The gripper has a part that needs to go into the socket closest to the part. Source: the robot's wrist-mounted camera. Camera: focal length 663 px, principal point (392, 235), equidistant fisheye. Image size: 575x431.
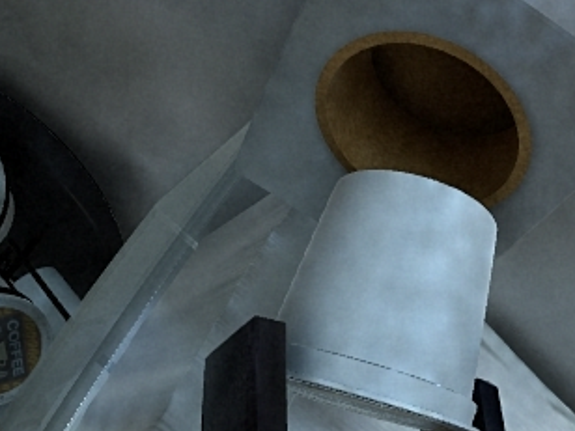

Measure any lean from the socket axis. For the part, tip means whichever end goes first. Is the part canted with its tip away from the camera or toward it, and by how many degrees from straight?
Tip toward the camera, 20°
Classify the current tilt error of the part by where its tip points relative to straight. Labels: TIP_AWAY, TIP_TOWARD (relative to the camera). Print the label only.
TIP_TOWARD
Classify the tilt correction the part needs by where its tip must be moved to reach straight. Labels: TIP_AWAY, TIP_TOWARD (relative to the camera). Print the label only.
TIP_AWAY
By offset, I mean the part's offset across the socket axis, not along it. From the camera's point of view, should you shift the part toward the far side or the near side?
The near side
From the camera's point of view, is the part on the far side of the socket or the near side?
The far side
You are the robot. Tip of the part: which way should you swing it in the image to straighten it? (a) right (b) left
a
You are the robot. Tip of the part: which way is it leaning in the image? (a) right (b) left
b
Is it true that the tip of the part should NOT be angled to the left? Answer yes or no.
yes
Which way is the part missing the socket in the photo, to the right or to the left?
It's missing it to the right.
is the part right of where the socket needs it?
yes
